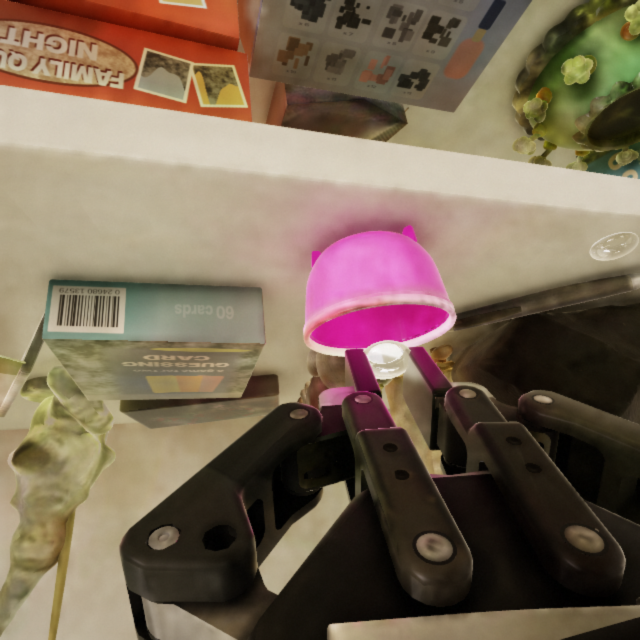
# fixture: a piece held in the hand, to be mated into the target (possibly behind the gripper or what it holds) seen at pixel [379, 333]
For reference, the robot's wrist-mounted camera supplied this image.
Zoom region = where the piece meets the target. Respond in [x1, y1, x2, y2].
[260, 200, 530, 470]
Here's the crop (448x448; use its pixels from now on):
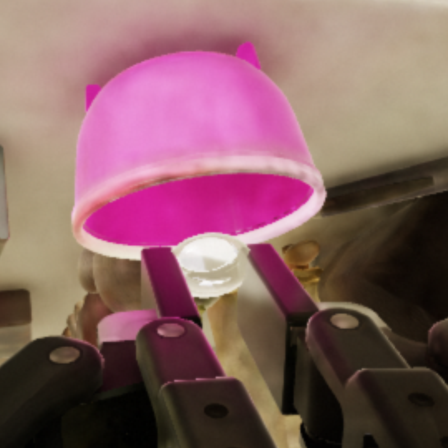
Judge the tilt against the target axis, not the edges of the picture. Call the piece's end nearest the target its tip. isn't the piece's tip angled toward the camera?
no
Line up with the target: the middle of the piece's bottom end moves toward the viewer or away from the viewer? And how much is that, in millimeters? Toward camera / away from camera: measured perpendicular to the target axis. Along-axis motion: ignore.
away, 0.2 mm
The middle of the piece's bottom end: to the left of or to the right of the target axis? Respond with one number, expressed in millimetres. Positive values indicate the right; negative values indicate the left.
0.6
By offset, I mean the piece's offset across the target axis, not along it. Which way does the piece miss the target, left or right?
right
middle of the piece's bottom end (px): x=206, y=254
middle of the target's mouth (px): x=198, y=222
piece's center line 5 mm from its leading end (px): x=209, y=272
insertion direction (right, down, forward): [-0.11, -0.93, 0.36]
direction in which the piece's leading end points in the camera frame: [-0.06, -0.74, 0.67]
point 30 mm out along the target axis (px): x=219, y=351
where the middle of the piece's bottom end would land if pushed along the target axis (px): x=200, y=221
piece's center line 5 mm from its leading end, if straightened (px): x=210, y=275
